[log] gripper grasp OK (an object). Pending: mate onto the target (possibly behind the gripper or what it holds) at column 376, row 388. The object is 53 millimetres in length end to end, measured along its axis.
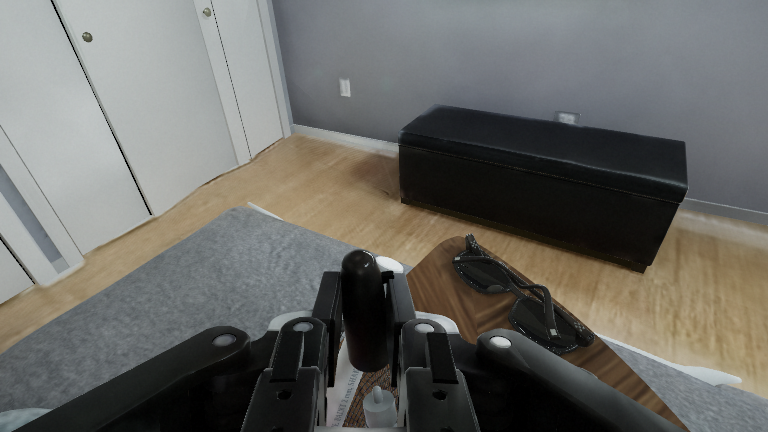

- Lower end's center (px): [370, 353]
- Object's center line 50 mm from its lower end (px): [358, 261]
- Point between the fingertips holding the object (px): [364, 298]
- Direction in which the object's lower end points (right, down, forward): [0.06, 0.83, 0.55]
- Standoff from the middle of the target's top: 22 mm
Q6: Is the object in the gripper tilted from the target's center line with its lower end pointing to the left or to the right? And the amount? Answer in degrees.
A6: Left, 1.4°
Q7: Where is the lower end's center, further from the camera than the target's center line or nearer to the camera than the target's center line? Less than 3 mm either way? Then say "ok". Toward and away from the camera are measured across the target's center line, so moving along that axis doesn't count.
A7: ok
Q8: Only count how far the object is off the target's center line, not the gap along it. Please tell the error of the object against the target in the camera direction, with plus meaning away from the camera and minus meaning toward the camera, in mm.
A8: +2 mm
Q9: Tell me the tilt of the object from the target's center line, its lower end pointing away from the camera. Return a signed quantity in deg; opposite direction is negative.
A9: -0.2
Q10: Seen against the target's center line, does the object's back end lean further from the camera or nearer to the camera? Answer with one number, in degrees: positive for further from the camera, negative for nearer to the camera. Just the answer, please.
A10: 0.2
